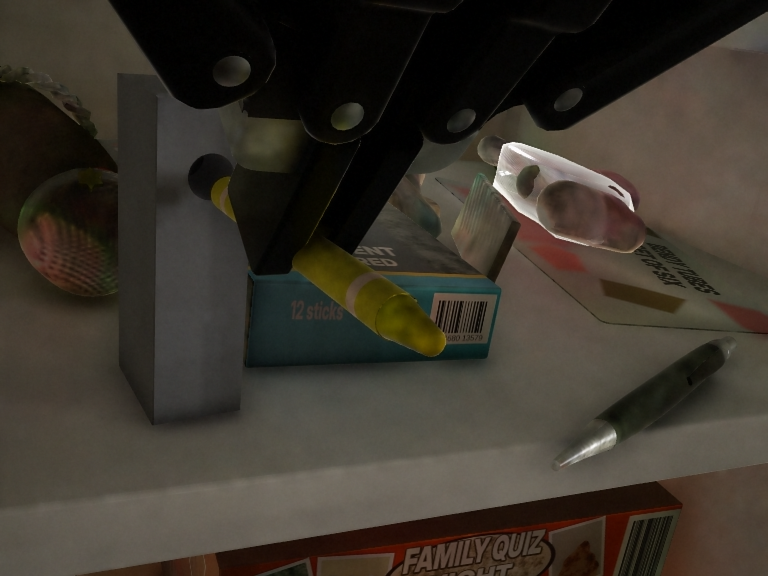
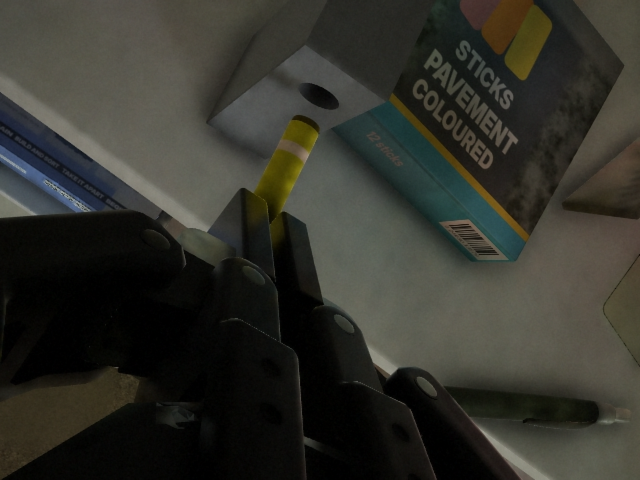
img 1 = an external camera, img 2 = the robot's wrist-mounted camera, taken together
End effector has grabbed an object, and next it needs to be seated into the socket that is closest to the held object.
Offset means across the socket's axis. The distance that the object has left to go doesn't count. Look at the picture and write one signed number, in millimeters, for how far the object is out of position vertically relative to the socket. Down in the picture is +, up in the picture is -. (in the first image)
+1.7 mm
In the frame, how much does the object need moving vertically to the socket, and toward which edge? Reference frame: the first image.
1.7 mm, toward the top edge
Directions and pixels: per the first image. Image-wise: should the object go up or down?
Up
